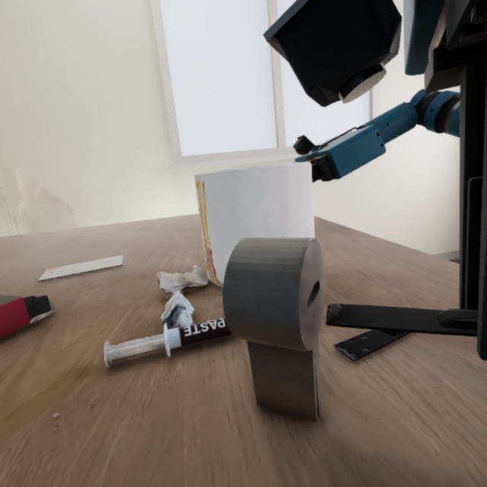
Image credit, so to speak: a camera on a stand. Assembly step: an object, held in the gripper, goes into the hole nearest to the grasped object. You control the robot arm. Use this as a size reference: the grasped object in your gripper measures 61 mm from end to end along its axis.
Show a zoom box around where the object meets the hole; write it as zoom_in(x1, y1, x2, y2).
zoom_in(207, 190, 487, 470)
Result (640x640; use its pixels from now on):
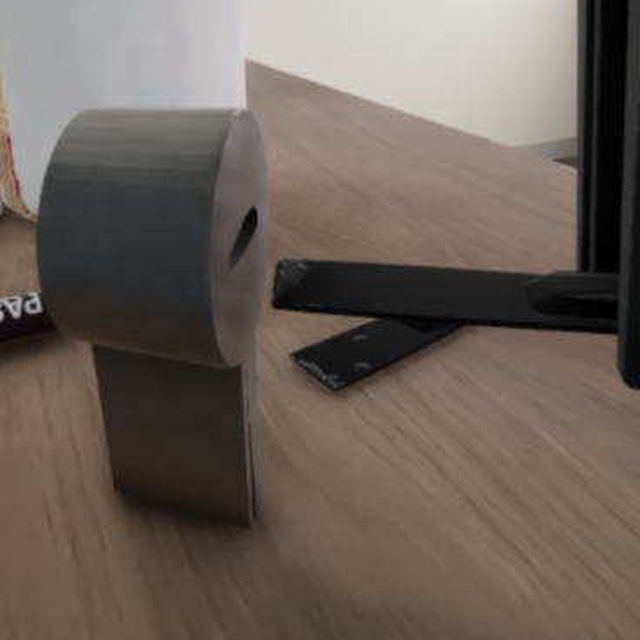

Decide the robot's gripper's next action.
Swing the object's tail end 3° down in the image, pivoting on its leading end. Move the object 6.1 mm up in the image and 2.6 mm toward the camera. Then push it straight in.

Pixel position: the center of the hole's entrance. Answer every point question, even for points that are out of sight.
[244, 235]

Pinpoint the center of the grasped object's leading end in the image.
[270, 280]

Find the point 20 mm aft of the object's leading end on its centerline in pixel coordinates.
[423, 289]

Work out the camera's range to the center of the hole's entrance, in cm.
10.1 cm

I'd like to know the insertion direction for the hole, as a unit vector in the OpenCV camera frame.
[-0.89, -0.01, 0.45]

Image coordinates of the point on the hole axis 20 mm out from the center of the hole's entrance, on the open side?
[395, 248]

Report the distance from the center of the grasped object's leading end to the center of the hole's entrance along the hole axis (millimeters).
3.5 mm

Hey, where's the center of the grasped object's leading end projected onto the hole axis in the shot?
[268, 237]

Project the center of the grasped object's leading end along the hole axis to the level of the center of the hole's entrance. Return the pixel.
[246, 277]

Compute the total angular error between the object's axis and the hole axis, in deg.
4°
